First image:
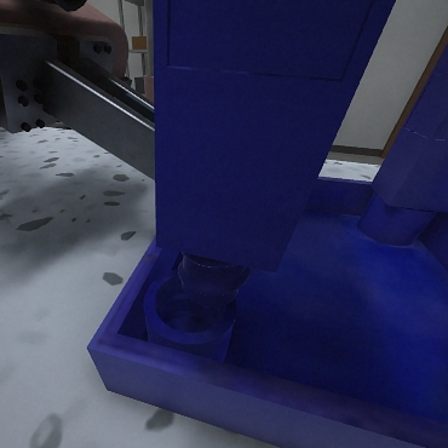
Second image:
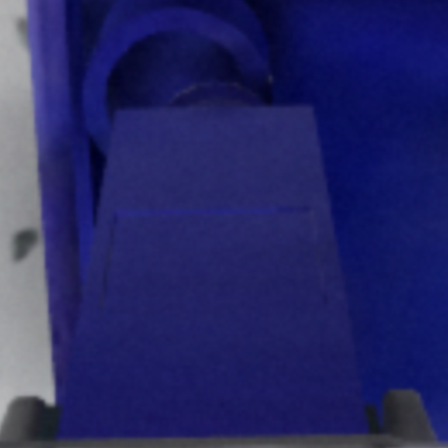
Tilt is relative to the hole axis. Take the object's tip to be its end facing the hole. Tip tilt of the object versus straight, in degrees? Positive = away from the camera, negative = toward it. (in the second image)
-3°
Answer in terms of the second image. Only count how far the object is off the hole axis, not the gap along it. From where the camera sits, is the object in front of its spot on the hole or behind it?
behind
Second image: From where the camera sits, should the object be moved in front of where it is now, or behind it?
in front
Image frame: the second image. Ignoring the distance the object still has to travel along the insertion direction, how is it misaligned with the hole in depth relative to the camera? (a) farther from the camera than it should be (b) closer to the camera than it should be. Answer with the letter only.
a
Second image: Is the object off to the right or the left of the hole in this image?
The right
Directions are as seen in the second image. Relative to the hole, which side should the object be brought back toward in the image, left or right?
Left
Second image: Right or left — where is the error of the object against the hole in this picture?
Right
